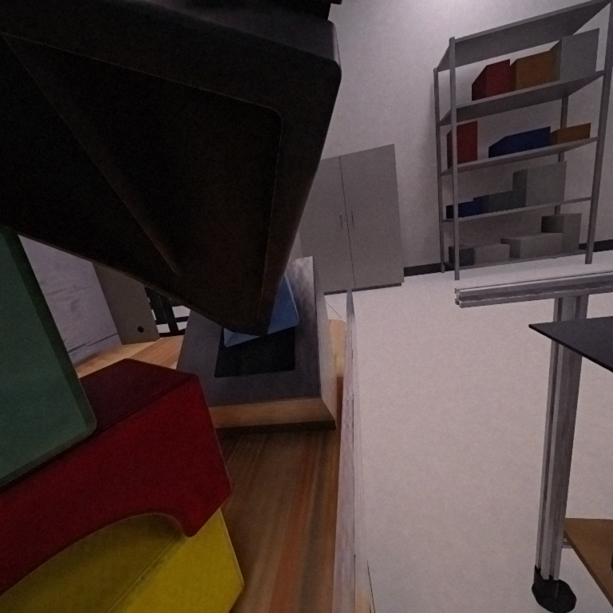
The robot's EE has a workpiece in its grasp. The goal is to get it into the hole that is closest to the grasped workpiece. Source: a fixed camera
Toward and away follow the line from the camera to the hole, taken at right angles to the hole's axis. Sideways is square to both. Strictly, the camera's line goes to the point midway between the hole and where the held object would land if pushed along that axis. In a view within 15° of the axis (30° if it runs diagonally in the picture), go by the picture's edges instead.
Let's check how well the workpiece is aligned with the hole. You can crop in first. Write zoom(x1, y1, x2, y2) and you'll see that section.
zoom(130, 230, 340, 440)
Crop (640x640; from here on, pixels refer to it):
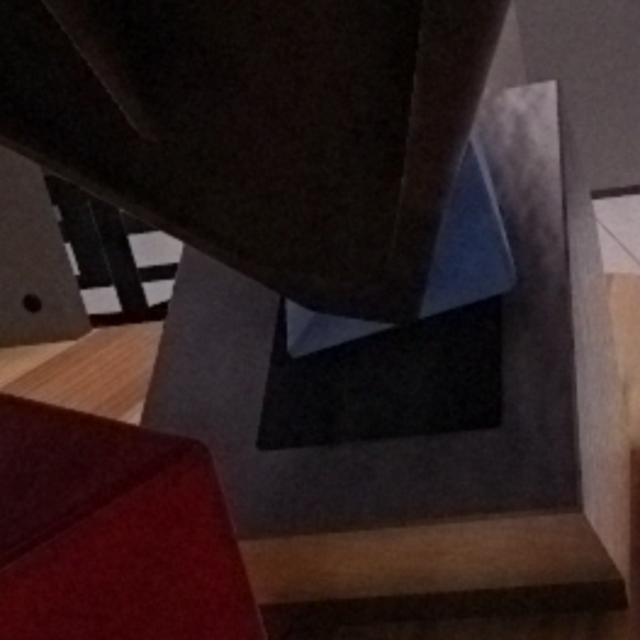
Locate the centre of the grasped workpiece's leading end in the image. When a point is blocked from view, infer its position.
[391, 231]
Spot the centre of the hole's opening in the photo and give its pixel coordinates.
[385, 320]
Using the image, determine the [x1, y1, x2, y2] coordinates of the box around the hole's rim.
[254, 203, 502, 452]
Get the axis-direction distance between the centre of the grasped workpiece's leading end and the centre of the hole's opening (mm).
3 mm
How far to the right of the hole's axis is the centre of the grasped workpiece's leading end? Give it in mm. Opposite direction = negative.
7
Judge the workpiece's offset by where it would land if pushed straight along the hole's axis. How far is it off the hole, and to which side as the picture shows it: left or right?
7 mm to the right
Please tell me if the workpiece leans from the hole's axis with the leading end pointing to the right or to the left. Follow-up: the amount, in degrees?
left, 2 degrees
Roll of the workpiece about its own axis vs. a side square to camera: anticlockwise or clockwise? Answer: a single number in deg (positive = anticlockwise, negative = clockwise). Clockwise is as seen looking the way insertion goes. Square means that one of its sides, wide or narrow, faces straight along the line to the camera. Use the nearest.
-16
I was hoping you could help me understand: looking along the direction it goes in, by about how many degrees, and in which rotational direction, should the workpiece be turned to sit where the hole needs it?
12° clockwise
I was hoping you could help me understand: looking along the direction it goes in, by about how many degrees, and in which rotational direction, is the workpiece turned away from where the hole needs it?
12° counterclockwise
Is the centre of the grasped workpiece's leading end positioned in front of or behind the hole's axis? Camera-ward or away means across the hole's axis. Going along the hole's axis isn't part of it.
behind
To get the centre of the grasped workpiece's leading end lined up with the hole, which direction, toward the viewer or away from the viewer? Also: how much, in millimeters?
toward, 9 mm
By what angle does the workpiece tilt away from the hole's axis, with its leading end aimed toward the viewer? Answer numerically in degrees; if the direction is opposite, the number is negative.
2
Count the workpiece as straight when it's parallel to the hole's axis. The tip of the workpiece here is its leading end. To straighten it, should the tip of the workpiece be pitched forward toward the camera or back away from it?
The tip should be pitched back away from the camera.
